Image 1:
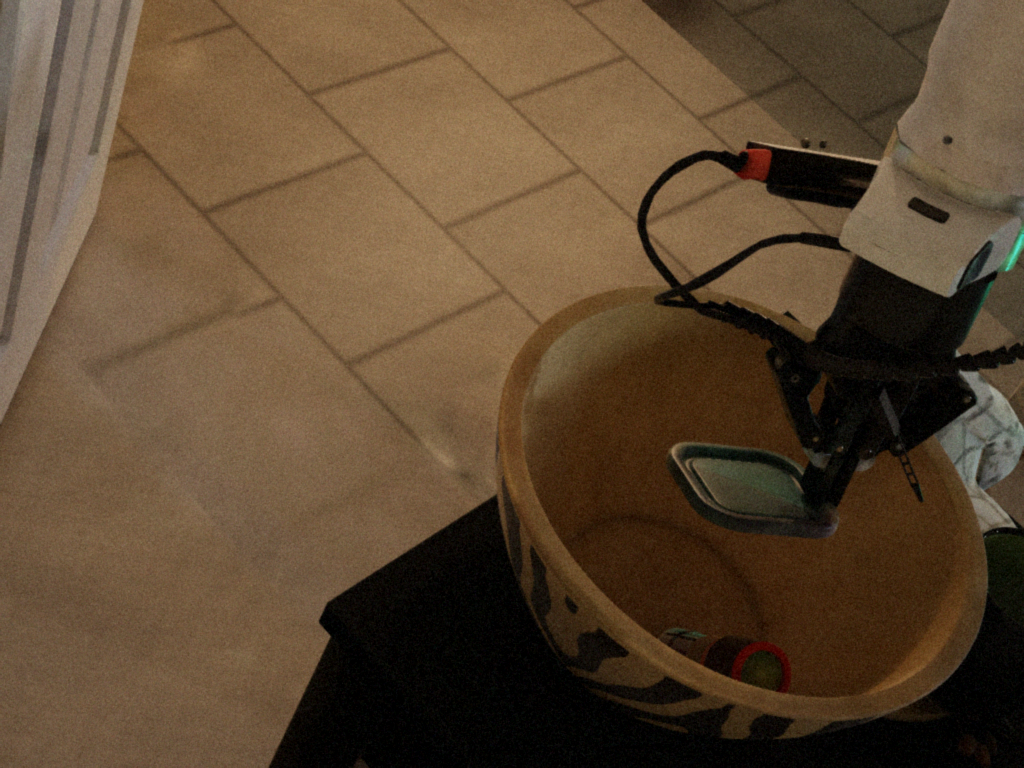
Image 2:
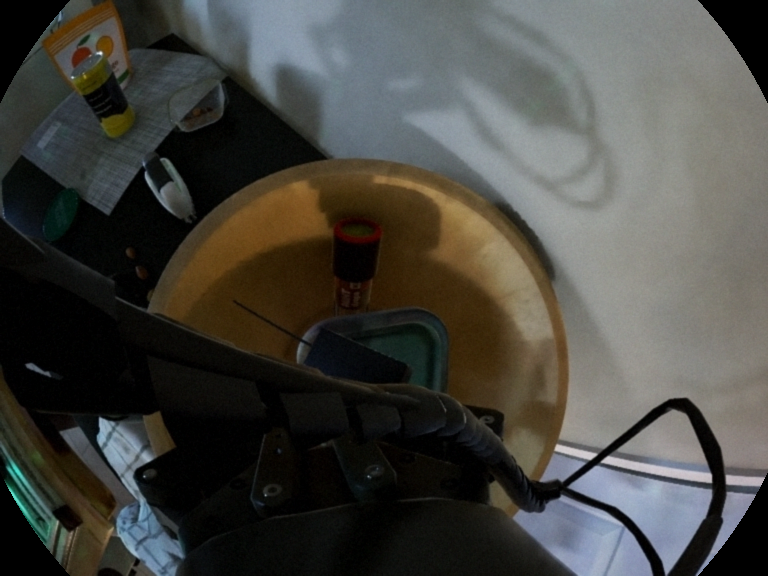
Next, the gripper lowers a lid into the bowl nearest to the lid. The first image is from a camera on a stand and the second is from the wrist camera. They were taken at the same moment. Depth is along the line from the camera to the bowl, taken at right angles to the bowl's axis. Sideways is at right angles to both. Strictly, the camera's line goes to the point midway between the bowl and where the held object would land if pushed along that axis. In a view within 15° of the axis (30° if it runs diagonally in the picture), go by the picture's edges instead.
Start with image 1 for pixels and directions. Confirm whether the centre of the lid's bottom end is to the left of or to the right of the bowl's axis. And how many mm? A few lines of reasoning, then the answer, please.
Leading end at [749, 493], bowl at [708, 541]
Gap along the axis ≈ 51.2 mm
Pushed straight in, it lands at [714, 542]
Its miss has a component of 5.1 px right
Scale that way ≈ 1.65 px/mm
Offset = 5.1 / 1.65 = 3.1 mm
Answer: 3.1 mm right

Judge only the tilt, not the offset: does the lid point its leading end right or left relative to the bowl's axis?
Right

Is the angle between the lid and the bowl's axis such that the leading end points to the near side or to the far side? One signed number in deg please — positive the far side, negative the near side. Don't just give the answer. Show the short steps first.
If it were straight, the lid would be seen about 47° from end-on
It's seen about 65° from end-on
Its tail end leans 65 - 47 = 18° to the far side, so its leading end points to the near side
Answer: -18
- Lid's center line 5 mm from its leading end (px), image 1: [752, 486]
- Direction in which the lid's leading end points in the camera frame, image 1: [-0.24, 0.88, 0.41]
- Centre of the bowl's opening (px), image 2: [366, 376]
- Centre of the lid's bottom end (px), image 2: [377, 382]
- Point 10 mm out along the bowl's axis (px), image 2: [369, 377]
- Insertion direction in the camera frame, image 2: [-0.25, 0.22, 0.94]
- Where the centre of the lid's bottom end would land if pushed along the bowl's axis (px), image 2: [362, 376]
